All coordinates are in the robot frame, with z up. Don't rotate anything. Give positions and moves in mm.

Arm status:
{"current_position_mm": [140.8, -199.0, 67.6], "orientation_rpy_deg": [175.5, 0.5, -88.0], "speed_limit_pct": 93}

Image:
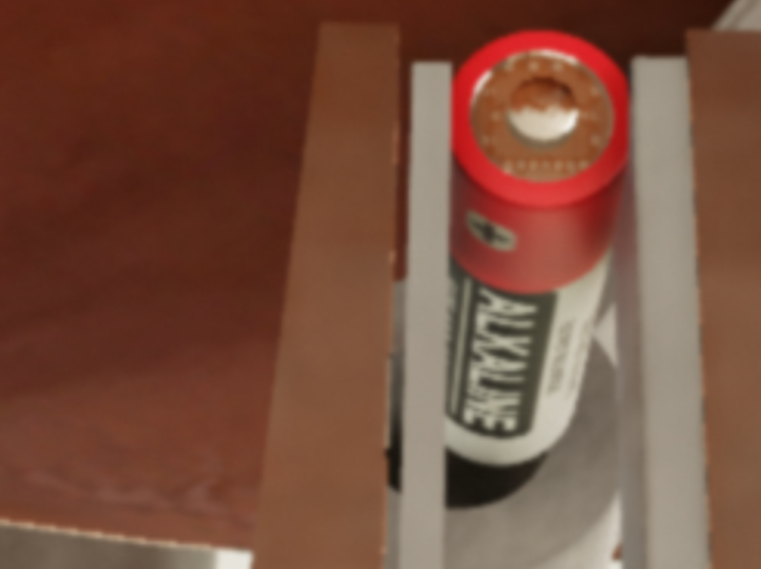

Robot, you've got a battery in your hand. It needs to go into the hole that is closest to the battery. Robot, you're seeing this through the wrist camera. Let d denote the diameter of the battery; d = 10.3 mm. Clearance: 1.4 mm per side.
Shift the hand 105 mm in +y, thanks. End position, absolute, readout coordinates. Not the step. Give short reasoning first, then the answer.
Now at [140.8, -199.0, 67.6]
Move by [0.0, 105.0, 0.0]
x: 140.8 + 0.0 = 140.8
y: -199.0 + 105.0 = -94.0
z: 67.6 + 0.0 = 67.6
Answer: [140.8, -94.0, 67.6]
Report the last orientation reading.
[175.5, 0.5, -88.0]
